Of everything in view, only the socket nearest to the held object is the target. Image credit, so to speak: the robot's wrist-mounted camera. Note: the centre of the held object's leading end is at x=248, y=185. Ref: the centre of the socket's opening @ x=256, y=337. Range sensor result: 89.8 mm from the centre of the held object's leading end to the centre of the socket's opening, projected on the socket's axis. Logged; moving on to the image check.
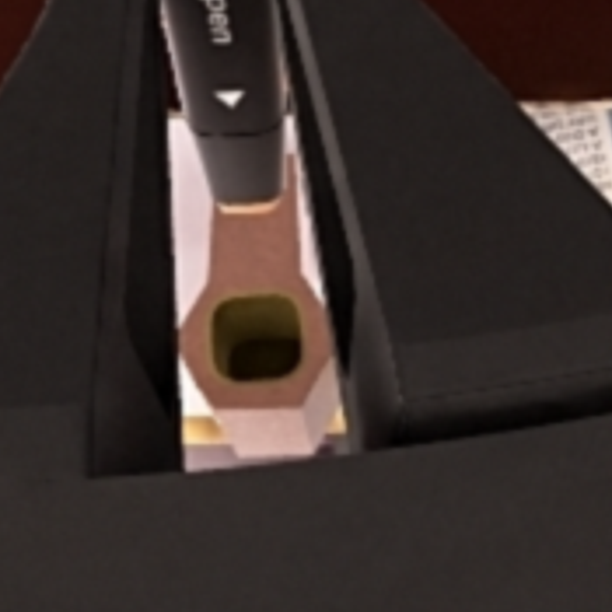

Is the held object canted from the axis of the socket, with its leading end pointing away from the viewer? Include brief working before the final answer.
If it were straight, the held object would be seen about 24° from end-on
It's seen about 27° from end-on
Its back end leans 27 - 24 = 3° away from the viewer, so its leading end points toward the viewer
Answer: no
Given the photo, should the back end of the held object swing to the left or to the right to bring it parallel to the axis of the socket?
left
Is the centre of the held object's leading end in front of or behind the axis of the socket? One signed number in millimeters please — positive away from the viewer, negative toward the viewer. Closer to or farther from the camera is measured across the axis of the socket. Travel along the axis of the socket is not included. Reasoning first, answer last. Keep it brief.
Leading end at x=248, y=185, socket at x=256, y=337
Gap along the axis ≈ 89.8 mm
Pushed straight in, it lands at x=287, y=341
Its miss has a component of 12.7 px toward the viewer
Scale that way ≈ 4.22 px/mm
Offset = 12.7 / 4.22 = 3.0 mm
Answer: -3.0
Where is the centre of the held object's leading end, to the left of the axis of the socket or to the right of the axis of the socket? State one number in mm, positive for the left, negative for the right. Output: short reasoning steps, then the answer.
Leading end at x=248, y=185, socket at x=256, y=337
Gap along the axis ≈ 89.8 mm
Pushed straight in, it lands at x=287, y=341
Its miss has a component of 28.8 px to the right
Scale that way ≈ 4.51 px/mm
Offset = 28.8 / 4.51 = 6.4 mm
Answer: -6.4
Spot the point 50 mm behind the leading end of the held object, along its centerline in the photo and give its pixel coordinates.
x=222, y=10
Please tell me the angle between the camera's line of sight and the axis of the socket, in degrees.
17°
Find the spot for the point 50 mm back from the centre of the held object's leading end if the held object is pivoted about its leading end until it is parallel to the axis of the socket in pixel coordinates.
x=209, y=29
